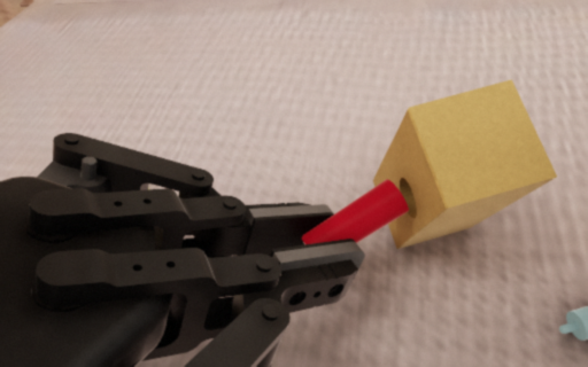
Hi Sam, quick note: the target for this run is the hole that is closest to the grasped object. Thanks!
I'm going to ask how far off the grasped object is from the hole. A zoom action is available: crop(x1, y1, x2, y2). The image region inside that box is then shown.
crop(280, 110, 430, 260)
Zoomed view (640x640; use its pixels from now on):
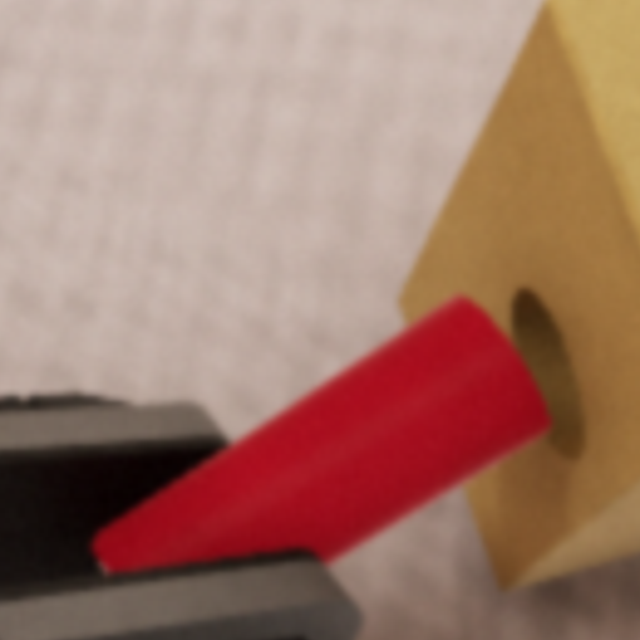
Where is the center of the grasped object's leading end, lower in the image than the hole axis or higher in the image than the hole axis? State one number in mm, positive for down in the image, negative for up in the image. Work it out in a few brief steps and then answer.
Leading end at [500, 363], hole at [546, 375]
Gap along the axis ≈ 4.0 mm
Pushed straight in, it lands at [542, 351]
Its miss has a component of 23.6 px up in the image
Scale that way ≈ 10.94 px/mm
Offset = 23.6 / 10.94 = 2.2 mm
Answer: -2.2
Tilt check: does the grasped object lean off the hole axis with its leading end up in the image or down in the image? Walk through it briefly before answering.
Leading end at [500, 363]
30 mm back along its center line: [223, 540]
If it were straight, that would be at [184, 452]
The difference has a component of 95.3 px down in the image
At about 11.12 px/mm, that's 95.3 / 11.12 = 8.6 mm
Its back end leans asin(8.6 / 30) = 17° that way, so its leading end points up in the image
Answer: up
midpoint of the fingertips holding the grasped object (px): [188, 590]
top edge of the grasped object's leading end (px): [455, 294]
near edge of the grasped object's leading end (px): [521, 357]
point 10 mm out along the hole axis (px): [442, 404]
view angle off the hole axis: 74 degrees
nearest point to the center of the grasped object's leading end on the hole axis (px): [504, 386]
